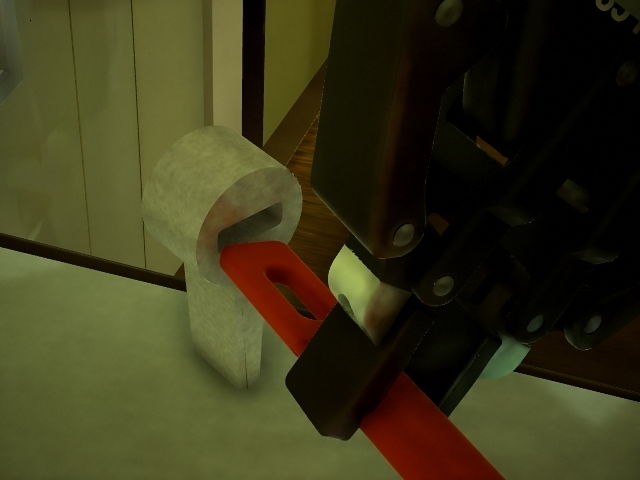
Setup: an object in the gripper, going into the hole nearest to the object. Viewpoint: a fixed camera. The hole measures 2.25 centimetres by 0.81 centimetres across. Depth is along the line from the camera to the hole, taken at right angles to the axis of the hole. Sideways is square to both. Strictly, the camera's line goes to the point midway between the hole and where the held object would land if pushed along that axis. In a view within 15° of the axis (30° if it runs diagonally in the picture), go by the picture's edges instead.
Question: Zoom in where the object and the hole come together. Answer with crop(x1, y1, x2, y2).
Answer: crop(160, 130, 410, 380)
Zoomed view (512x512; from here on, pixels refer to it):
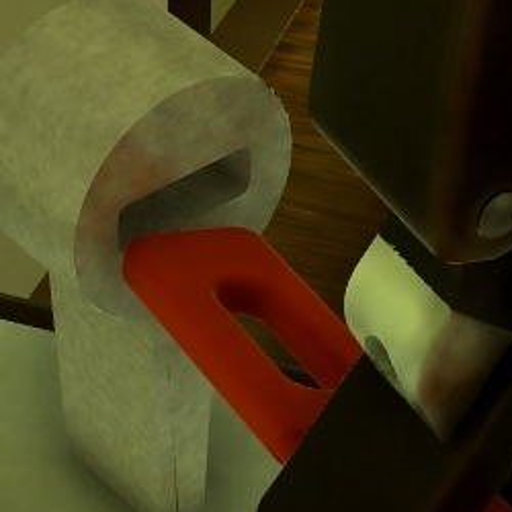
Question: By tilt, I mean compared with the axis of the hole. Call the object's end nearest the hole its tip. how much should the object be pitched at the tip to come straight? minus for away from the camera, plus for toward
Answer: +12°
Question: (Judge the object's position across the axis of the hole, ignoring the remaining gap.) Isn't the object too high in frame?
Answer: No
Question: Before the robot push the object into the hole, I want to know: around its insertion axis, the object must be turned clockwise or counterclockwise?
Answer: Counterclockwise
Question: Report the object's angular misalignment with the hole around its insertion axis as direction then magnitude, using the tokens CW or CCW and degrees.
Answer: CW 14
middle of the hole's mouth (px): (185,199)
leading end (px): (180,245)
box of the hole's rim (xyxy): [117, 143, 251, 257]
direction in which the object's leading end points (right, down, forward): [-0.48, -0.48, 0.74]
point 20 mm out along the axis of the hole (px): (283,276)
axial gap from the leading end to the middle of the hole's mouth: 3 mm
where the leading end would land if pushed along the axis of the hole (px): (167,234)
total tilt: 14°
